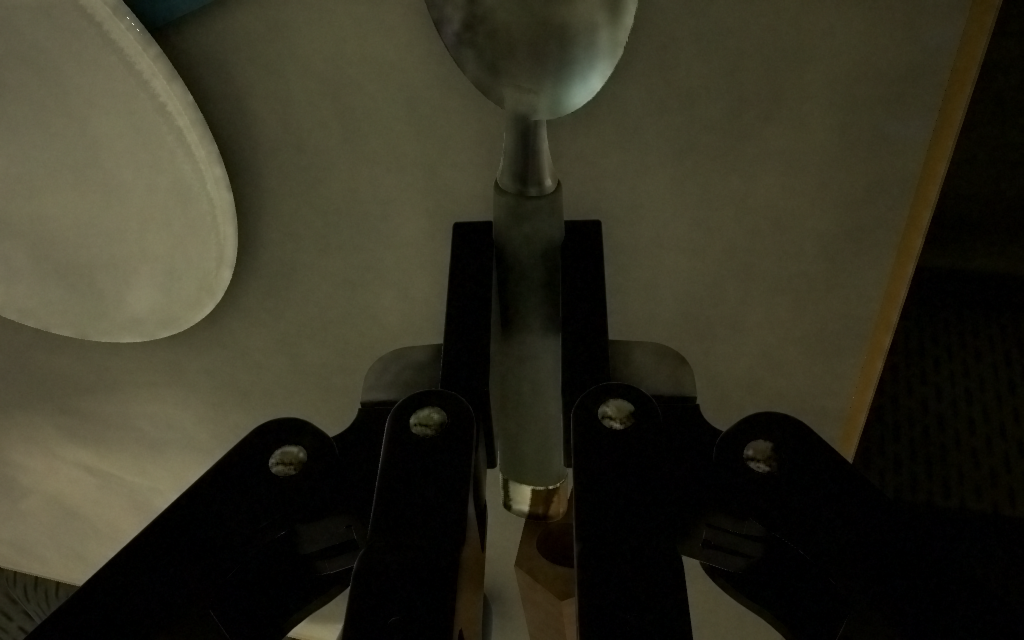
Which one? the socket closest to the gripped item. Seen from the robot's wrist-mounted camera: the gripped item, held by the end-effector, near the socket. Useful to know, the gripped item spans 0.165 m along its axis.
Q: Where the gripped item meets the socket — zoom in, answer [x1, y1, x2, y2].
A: [360, 310, 680, 630]
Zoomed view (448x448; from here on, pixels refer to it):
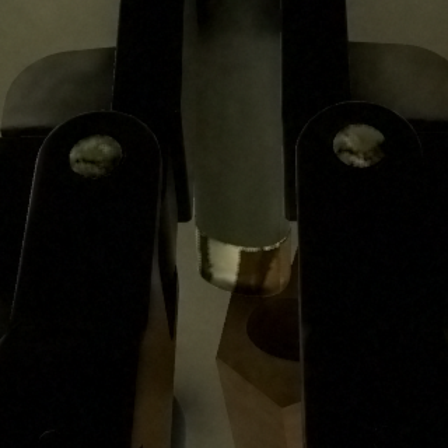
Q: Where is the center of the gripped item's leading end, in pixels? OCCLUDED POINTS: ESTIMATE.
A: [243, 273]
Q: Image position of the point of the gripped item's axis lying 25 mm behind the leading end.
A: [242, 191]
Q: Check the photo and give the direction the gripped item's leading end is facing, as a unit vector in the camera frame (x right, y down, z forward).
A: [0.03, 0.67, 0.74]
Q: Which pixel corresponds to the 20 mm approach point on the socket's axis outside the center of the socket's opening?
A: [289, 262]
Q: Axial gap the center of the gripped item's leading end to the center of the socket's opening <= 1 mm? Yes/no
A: Yes
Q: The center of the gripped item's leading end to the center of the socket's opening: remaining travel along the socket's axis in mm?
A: 0.9 mm
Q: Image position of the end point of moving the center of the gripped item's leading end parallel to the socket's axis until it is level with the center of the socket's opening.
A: [244, 276]
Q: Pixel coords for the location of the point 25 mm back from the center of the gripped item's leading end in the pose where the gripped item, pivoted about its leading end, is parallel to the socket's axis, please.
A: [228, 186]
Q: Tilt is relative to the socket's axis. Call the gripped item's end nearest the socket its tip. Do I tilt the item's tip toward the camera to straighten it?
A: Yes.
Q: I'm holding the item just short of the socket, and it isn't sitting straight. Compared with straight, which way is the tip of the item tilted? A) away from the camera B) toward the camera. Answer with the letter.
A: A
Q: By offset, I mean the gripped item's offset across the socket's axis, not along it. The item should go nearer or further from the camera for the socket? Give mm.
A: Nearer, 11.5 mm.
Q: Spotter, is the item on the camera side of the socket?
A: No
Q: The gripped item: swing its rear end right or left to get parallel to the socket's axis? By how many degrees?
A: 4° left
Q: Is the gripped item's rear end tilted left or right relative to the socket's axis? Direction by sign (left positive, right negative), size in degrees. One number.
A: -4
